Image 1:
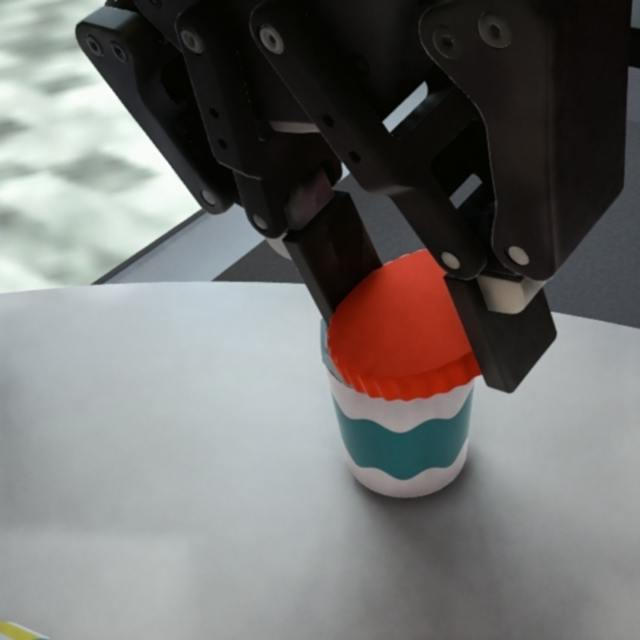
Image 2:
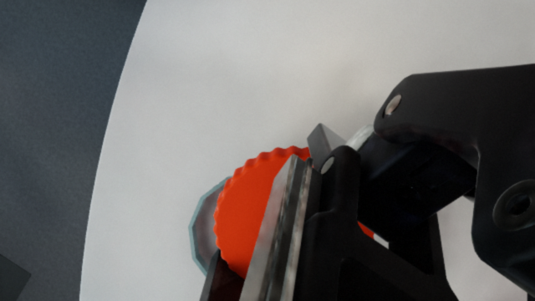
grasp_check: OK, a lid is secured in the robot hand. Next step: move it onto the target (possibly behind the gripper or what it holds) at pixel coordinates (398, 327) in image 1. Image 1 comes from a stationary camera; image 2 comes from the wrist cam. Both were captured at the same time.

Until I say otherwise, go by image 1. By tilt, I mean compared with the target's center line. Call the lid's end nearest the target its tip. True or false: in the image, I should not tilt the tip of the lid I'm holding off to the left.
False
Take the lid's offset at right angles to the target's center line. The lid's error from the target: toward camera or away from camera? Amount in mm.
Toward camera, 16.4 mm.
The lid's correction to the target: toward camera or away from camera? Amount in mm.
Away from camera, 16.4 mm.
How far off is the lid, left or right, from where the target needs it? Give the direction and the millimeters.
8.0 mm right
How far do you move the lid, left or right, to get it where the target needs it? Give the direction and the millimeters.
8.0 mm left
